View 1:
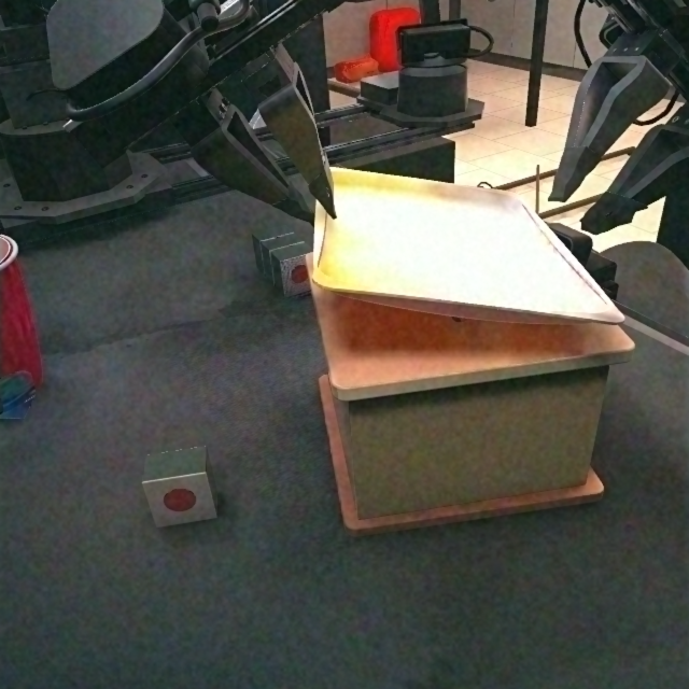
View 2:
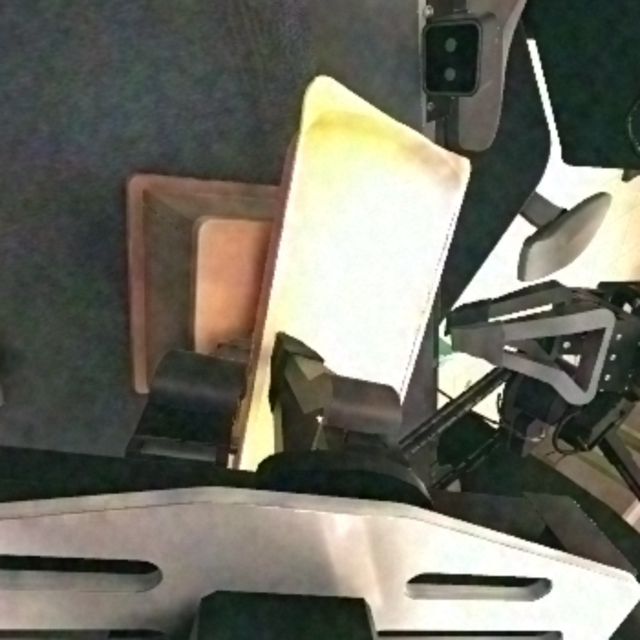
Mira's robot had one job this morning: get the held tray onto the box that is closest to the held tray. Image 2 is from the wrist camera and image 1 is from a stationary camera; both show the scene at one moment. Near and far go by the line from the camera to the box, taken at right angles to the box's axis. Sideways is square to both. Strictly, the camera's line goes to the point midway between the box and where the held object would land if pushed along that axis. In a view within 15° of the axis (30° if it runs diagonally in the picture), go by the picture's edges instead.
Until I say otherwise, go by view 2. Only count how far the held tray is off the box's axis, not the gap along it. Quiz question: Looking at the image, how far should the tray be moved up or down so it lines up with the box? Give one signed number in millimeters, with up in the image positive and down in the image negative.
-15.8 mm

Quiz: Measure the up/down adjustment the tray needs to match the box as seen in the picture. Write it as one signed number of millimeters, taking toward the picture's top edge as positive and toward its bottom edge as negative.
-15.8 mm

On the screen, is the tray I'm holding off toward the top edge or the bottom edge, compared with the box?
top

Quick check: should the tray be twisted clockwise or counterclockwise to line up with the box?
counterclockwise

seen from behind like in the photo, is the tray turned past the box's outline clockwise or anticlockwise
clockwise

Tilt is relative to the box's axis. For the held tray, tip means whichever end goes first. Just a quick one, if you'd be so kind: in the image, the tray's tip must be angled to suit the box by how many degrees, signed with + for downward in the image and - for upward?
-9.7°

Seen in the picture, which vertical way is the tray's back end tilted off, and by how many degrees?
Up, 9.7°

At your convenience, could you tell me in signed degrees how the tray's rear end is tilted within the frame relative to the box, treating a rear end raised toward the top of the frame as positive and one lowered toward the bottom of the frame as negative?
+9.7°

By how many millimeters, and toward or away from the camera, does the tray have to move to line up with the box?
13.1 mm away from the camera.

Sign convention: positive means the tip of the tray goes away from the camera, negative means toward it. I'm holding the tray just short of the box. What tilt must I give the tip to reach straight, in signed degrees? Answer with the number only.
8.2

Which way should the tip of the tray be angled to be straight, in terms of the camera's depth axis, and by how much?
Away from the camera, 8.2°

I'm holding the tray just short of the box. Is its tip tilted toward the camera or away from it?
Toward the camera.
